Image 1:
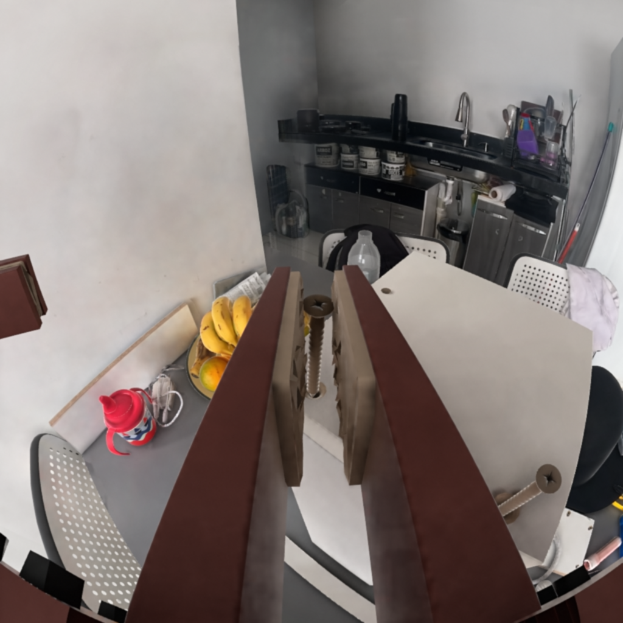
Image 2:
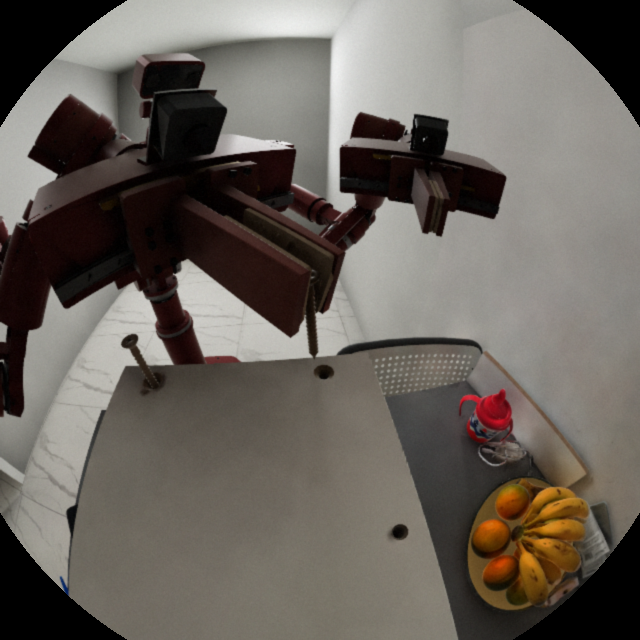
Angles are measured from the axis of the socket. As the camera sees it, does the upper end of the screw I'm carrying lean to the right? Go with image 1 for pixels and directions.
Yes
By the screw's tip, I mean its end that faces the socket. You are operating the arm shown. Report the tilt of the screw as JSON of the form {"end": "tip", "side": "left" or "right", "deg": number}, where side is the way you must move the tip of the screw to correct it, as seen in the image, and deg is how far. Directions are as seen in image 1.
{"end": "tip", "side": "right", "deg": 5}
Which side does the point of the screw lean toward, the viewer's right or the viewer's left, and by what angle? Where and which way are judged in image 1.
The viewer's left, 5°
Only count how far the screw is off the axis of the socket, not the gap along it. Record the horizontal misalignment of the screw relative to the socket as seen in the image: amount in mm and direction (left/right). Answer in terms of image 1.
1 mm left
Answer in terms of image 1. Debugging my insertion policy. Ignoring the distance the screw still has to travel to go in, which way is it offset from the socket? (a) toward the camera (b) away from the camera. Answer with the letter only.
a
